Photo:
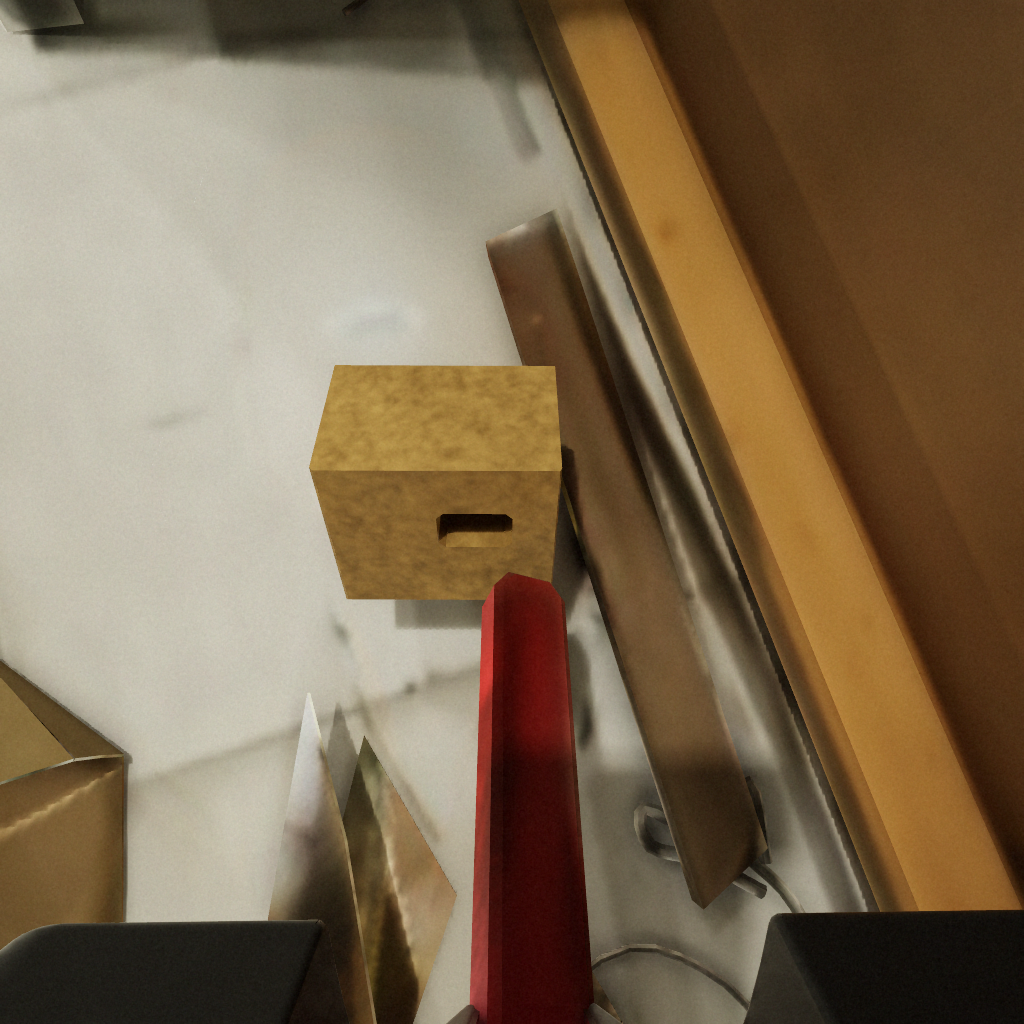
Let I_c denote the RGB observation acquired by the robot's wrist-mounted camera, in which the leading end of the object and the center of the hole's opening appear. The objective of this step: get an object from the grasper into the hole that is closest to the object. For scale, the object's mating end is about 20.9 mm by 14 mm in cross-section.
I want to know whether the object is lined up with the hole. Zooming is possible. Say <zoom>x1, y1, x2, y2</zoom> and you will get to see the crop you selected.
<zoom>180, 430, 720, 970</zoom>
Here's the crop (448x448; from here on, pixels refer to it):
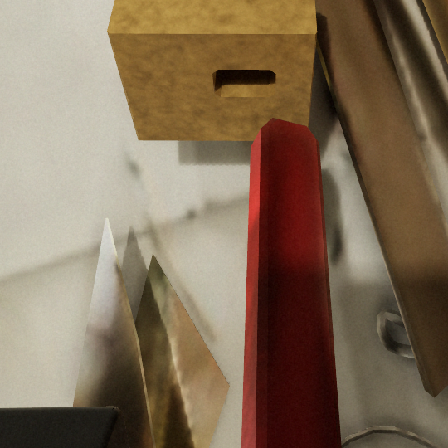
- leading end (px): (284, 130)
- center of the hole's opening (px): (244, 83)
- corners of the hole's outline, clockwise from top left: (211, 69), (276, 69), (275, 97), (214, 96)
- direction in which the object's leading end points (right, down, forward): [0.00, -0.69, 0.72]
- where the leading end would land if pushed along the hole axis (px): (284, 94)
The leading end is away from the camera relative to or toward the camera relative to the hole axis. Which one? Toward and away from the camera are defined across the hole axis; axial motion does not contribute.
away
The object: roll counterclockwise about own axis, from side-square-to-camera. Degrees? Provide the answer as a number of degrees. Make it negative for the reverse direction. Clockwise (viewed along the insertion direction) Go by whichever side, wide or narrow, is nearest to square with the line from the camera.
-22
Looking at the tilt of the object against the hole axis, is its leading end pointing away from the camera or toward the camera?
away
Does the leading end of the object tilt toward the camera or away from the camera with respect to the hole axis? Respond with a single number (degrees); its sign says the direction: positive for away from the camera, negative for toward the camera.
5
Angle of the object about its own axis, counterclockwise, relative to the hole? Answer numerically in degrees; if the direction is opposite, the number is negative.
-20
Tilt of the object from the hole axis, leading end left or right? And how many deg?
right, 1°
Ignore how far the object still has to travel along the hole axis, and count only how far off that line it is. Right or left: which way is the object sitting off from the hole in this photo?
right
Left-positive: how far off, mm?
-14.0 mm
